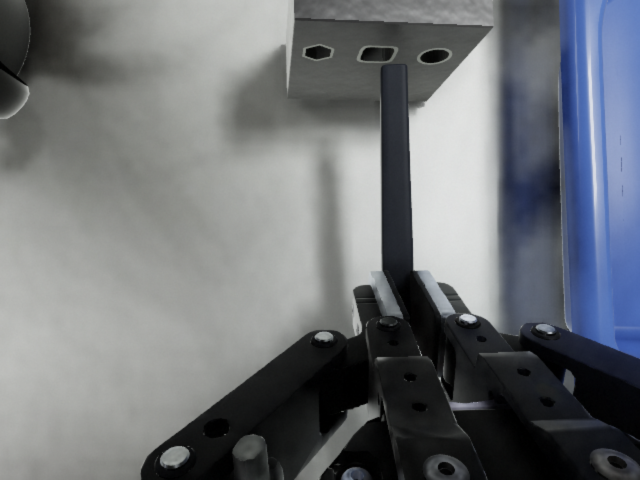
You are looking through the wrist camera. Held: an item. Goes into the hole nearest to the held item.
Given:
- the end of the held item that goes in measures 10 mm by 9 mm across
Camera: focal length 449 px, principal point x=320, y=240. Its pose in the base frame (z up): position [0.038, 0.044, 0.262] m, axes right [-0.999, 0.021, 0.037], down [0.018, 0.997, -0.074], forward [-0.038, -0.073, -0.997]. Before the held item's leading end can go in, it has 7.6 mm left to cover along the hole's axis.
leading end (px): x=393, y=67
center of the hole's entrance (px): x=377, y=54
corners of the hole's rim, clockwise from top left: x=364, y=47, x=396, y=48, x=388, y=61, x=359, y=60
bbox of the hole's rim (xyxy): [359, 47, 396, 61]
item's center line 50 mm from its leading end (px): x=396, y=202
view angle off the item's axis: 70°
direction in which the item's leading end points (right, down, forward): [-0.02, -1.00, -0.01]
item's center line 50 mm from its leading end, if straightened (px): x=397, y=201
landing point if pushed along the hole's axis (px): x=392, y=47
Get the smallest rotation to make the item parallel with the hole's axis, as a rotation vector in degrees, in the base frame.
[5, 0, 0]
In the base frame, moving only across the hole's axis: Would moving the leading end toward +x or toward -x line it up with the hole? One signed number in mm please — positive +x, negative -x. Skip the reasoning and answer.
5
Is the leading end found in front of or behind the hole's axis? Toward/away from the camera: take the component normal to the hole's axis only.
in front
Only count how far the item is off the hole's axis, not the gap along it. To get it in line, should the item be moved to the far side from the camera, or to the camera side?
To the far side from the camera, 4 mm.
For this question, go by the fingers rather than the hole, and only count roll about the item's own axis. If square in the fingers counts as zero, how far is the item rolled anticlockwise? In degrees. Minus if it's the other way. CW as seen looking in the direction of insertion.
4
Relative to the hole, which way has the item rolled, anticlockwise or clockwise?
anticlockwise
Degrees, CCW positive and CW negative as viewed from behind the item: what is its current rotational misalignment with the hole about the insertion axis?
9°
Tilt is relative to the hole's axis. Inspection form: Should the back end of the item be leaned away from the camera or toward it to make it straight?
The back end should be leaned 5° toward the camera.
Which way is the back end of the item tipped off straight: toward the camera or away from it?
The back end is tipped away from the camera.
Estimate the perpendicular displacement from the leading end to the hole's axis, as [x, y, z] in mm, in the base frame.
[5.0, 0.0, -5.1]
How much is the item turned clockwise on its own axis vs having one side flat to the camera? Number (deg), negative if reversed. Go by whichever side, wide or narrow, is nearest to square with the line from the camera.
7
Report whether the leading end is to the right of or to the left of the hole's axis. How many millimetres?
right, 6 mm
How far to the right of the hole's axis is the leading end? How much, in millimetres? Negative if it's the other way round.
6
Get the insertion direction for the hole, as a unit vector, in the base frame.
[0.00, -1.00, 0.00]
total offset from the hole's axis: 7 mm
